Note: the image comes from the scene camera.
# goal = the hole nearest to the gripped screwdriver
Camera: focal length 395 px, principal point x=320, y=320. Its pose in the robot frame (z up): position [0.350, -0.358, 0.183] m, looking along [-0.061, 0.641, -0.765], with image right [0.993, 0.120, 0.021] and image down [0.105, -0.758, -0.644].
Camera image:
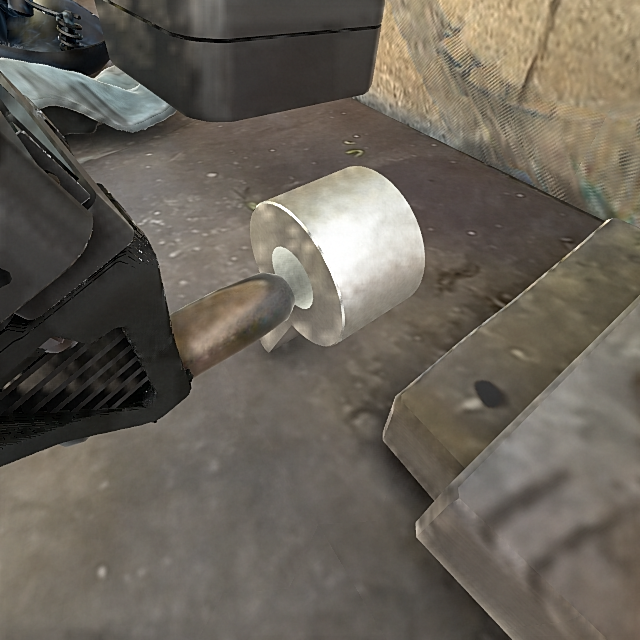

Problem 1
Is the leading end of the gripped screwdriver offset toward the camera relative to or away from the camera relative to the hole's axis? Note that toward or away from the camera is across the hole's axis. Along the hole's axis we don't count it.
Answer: Away

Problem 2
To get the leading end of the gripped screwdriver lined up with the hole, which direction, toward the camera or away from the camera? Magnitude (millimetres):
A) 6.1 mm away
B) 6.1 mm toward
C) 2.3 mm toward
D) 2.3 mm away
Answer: B

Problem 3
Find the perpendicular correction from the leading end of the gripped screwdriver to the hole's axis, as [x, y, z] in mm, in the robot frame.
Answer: [1.3, -1.3, 6.4]

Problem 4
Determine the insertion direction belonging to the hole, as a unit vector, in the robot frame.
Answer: [0.70, 0.71, 0.00]

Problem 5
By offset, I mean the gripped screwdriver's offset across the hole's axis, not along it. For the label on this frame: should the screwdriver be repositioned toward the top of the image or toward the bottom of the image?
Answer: Top

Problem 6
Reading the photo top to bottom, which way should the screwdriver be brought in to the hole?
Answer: Toward the top

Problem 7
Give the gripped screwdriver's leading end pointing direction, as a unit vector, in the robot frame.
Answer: [0.70, 0.72, 0.01]

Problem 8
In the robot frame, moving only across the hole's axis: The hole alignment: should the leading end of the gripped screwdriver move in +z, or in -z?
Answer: +z
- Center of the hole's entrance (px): x=291, y=279
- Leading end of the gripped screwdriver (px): x=286, y=290
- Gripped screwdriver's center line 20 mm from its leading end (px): x=241, y=314
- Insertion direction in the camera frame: [0.78, -0.47, 0.41]
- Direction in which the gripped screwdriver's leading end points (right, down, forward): [0.78, -0.47, 0.41]
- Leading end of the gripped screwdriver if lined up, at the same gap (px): x=288, y=281
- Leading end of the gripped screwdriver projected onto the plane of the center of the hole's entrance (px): x=289, y=288
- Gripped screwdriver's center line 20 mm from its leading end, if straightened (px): x=241, y=313
